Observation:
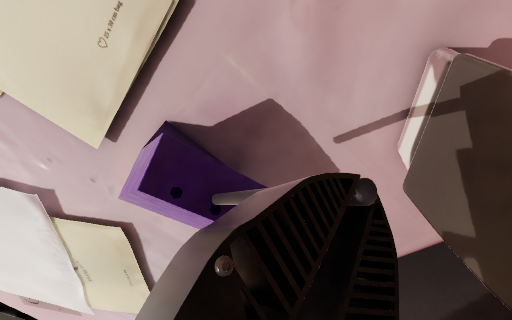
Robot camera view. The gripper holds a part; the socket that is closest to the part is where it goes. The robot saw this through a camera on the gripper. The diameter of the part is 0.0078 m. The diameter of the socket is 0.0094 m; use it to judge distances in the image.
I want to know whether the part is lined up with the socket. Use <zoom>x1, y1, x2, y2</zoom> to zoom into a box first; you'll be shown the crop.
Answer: <zoom>170, 170, 270, 270</zoom>
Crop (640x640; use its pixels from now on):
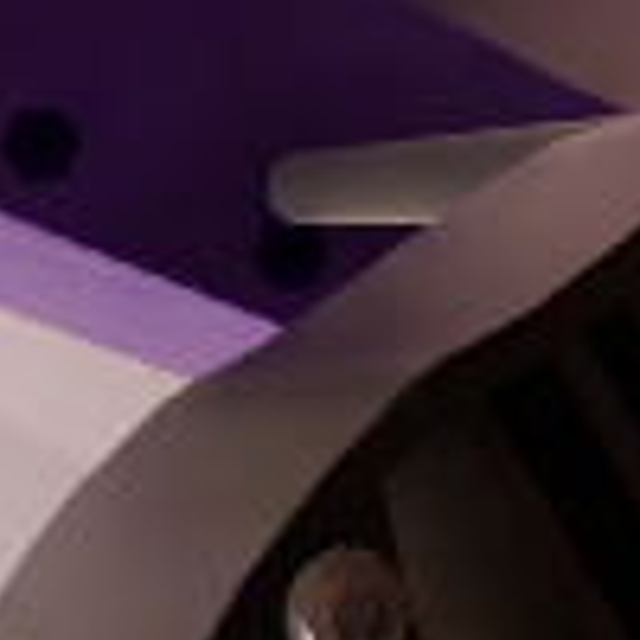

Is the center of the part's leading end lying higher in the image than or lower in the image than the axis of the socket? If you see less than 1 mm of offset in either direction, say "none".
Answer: higher

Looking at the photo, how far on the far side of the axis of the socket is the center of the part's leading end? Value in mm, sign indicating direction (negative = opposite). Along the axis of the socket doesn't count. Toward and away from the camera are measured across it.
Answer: -5.0

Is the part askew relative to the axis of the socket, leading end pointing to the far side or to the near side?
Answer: far side

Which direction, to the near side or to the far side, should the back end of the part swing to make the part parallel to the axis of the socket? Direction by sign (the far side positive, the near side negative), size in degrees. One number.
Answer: 12

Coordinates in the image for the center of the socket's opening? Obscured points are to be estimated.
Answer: (291, 251)

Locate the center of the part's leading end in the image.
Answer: (299, 187)

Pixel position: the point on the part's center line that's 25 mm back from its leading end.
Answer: (374, 184)

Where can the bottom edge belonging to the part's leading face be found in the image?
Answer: (304, 223)

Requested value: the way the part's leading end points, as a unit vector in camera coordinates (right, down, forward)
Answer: [-0.42, 0.14, 0.90]

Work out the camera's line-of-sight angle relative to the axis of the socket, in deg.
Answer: 29

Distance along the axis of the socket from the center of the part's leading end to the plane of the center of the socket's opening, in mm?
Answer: 12.8 mm

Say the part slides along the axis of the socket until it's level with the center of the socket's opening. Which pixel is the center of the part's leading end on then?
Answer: (246, 198)
